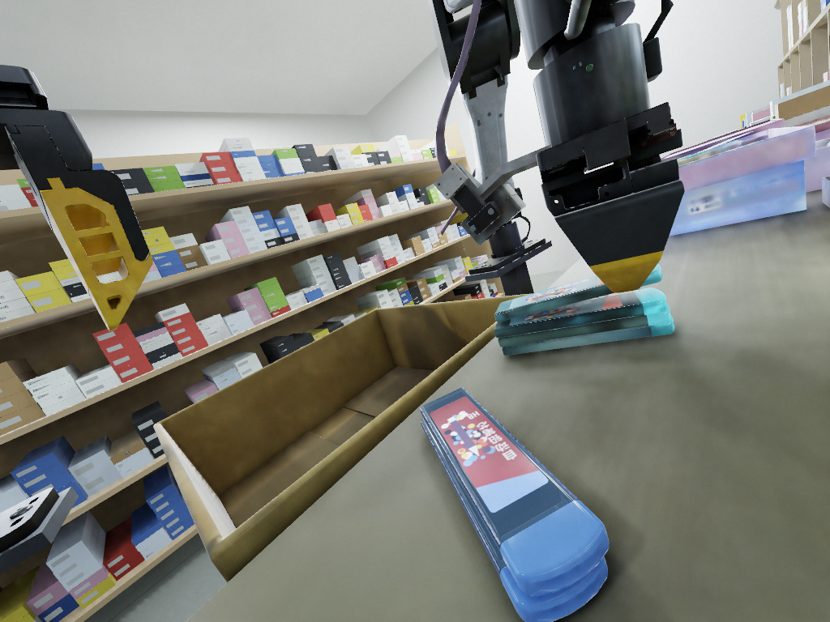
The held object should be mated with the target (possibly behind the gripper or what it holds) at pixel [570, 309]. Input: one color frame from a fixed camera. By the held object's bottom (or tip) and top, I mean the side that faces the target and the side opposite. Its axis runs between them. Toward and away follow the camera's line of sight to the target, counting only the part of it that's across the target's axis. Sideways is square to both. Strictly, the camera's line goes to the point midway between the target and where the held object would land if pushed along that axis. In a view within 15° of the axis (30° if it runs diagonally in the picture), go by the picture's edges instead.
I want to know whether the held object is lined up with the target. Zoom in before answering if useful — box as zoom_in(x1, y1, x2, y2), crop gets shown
zoom_in(460, 130, 820, 490)
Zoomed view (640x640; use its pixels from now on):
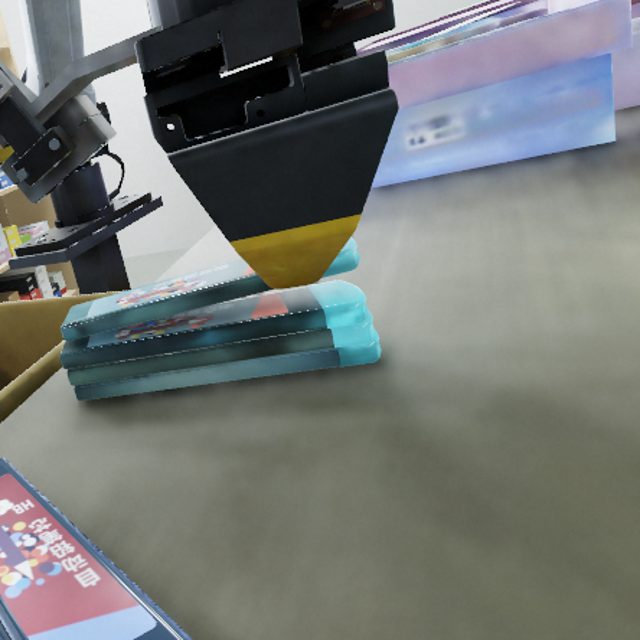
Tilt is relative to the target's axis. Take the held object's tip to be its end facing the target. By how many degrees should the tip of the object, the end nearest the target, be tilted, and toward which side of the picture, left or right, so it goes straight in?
5° to the left
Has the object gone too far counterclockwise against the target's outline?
No
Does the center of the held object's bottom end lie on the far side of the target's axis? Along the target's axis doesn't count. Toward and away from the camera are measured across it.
yes
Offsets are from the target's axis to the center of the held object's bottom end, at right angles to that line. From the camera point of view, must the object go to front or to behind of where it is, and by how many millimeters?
To front, 8.1 mm
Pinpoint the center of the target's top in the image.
(195, 318)
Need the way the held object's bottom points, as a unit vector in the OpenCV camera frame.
[0.40, 0.90, 0.19]
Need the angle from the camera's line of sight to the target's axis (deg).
70°
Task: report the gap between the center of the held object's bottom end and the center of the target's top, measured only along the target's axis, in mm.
5.7 mm
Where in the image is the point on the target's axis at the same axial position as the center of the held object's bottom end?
(192, 305)
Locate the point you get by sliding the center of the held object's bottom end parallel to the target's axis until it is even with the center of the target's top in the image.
(200, 310)
